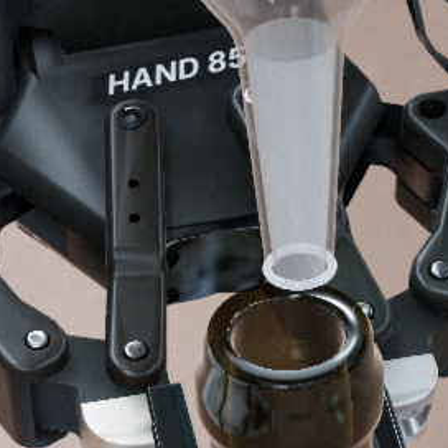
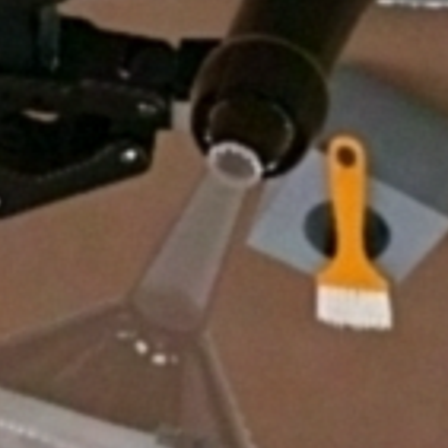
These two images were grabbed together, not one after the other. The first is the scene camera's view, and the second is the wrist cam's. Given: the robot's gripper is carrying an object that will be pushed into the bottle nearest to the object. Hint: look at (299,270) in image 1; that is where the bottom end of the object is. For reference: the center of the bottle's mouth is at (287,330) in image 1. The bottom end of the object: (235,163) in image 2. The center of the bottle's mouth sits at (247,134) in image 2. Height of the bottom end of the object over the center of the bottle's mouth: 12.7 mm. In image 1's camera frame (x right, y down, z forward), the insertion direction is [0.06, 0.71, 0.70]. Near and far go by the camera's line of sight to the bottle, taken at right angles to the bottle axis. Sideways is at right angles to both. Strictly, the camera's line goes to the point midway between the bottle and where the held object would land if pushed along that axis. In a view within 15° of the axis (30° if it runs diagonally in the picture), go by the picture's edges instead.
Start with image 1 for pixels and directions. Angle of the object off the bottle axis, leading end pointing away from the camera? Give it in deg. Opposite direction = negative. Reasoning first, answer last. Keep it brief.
If it were straight, the object would be seen about 52° from end-on
It's seen about 56° from end-on
Its tail end leans 56 - 52 = 4° away from the camera, so its leading end points toward the camera
So: -4
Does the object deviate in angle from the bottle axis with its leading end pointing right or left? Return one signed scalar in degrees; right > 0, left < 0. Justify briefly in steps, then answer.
Leading end at (299,270)
30 mm back along its center line: (293,112)
If it were straight, that would be at (298,118)
The difference has a component of 5.0 px left
At about 6.38 px/mm, that's 5.0 / 6.38 = 0.8 mm
Its tail end leans asin(0.8 / 30) = 2° that way, so its leading end points right
So: 2
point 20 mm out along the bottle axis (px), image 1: (286,236)
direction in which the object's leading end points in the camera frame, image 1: [0.08, 0.75, 0.66]
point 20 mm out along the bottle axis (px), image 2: (225,192)
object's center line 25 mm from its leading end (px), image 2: (197,242)
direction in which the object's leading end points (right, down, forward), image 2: [0.21, -0.74, 0.64]
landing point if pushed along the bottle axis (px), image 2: (249,127)
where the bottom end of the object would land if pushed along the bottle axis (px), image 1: (300,329)
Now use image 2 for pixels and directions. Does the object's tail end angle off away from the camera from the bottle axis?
yes
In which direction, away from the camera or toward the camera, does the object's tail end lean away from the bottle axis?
away
